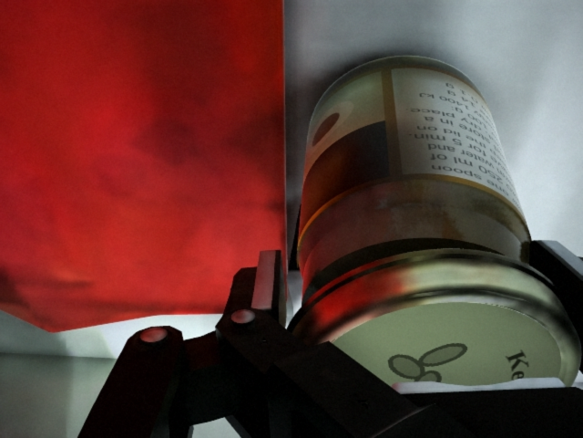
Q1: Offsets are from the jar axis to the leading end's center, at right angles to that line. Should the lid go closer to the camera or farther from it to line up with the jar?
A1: Farther
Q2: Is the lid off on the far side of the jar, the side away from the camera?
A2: No
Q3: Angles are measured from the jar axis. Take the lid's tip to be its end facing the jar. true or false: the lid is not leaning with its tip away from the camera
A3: false
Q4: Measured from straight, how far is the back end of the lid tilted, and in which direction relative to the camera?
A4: 5°, toward the camera
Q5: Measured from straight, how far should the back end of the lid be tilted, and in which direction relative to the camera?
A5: 5°, away from the camera
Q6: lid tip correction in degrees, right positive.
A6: 7
